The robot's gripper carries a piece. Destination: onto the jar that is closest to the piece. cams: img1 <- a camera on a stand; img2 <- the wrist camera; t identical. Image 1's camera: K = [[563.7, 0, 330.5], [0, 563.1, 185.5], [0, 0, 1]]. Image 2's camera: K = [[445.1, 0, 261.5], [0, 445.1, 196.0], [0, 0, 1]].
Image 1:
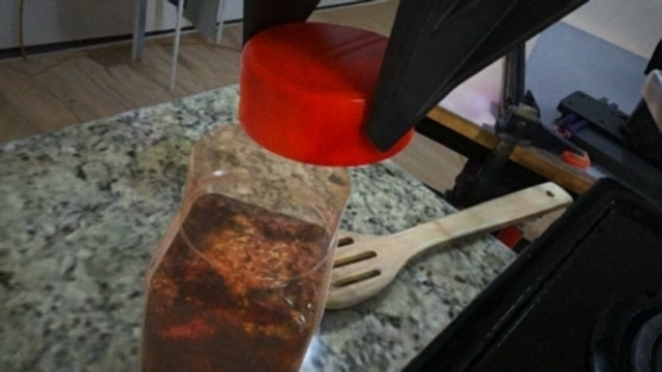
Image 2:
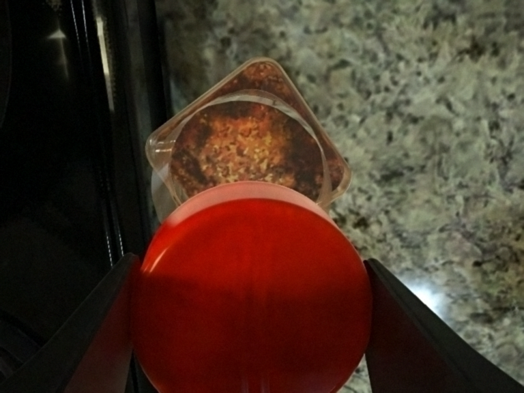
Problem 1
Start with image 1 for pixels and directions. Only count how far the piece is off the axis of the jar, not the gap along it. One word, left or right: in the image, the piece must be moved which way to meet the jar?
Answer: left
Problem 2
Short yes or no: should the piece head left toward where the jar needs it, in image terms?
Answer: Yes
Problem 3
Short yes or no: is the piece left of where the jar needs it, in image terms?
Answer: No
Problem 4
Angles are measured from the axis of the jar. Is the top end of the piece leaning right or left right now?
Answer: Left
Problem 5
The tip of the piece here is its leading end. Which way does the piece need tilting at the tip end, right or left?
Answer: Left
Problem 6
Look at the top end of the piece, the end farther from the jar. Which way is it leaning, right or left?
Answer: Left
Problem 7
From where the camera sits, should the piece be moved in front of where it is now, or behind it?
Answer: in front
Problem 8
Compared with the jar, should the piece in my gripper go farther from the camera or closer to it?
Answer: It should go closer to the camera.
